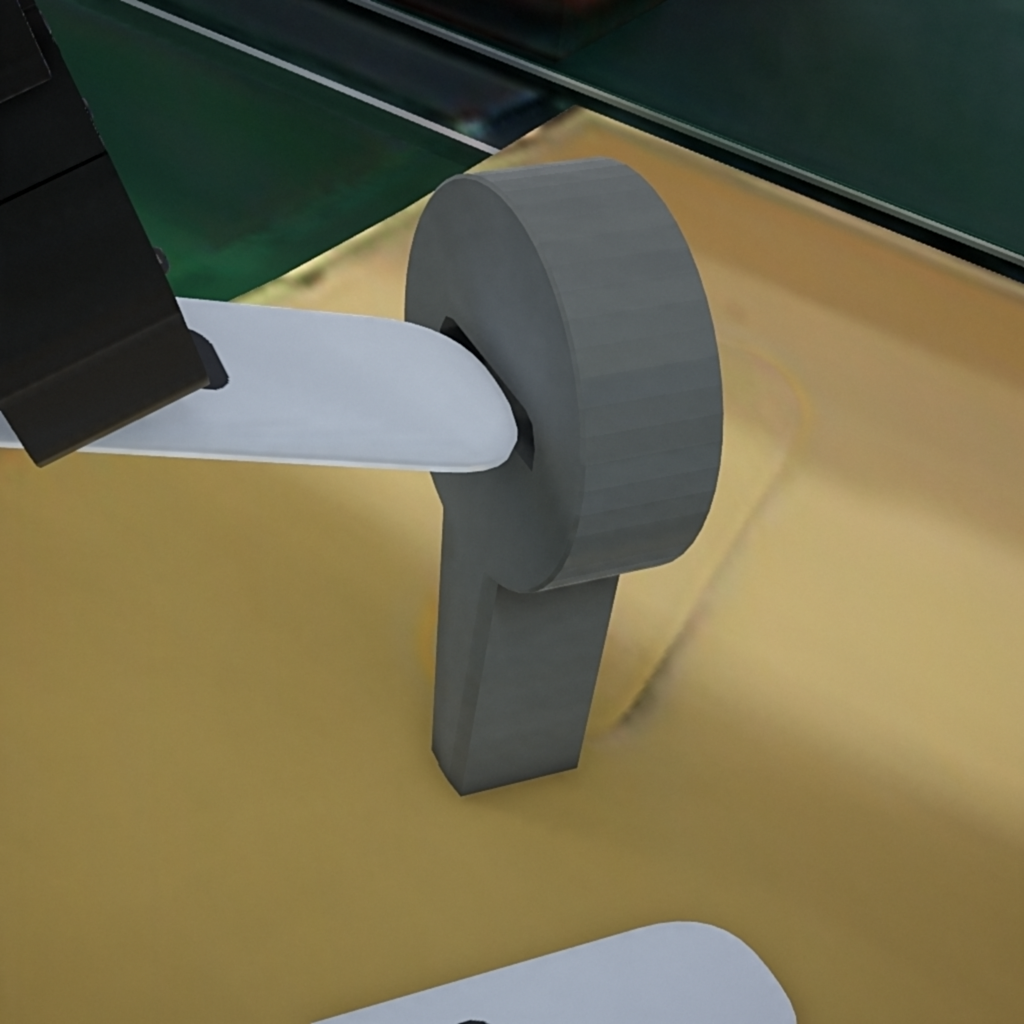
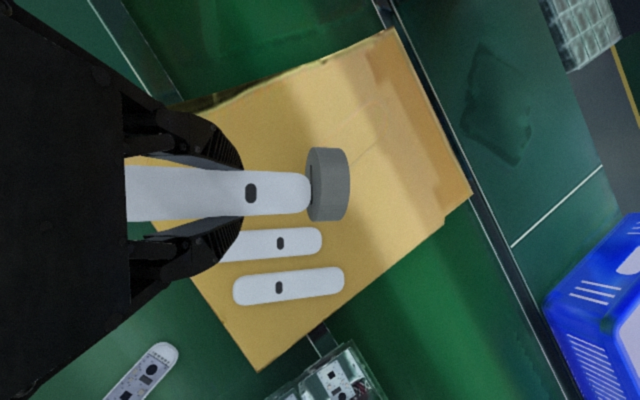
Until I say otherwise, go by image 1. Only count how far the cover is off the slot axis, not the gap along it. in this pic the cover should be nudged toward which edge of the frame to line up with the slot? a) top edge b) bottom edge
a
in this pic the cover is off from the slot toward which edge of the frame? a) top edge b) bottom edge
b
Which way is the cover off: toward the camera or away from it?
Toward the camera, 8.9 mm.
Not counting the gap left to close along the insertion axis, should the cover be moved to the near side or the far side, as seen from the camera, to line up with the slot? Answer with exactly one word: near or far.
far
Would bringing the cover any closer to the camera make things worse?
Yes
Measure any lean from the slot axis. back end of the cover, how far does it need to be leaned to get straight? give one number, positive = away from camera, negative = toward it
+10°
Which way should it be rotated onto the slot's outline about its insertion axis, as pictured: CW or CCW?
CCW
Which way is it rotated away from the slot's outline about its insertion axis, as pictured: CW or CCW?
CW
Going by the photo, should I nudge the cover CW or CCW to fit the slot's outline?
Nudge it 6° CCW.
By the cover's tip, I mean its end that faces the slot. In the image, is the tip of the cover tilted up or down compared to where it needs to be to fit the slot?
down
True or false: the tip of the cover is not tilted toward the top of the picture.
True
